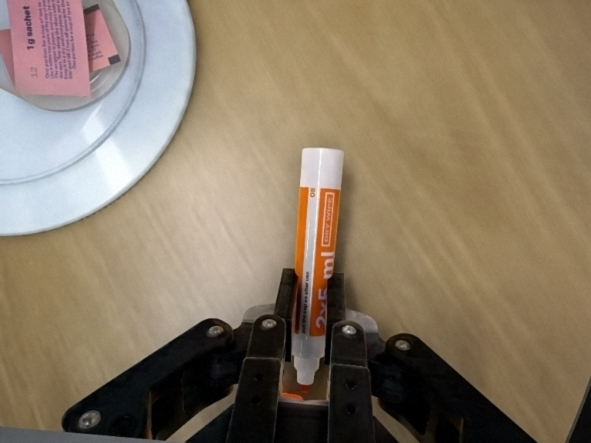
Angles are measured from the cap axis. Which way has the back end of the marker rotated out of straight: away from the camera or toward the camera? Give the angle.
Toward the camera, 11.7°

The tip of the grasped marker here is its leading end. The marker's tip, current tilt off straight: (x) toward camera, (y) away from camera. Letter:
y

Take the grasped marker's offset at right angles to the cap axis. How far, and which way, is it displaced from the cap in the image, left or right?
7.9 mm right

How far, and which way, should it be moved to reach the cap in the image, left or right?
7.9 mm left
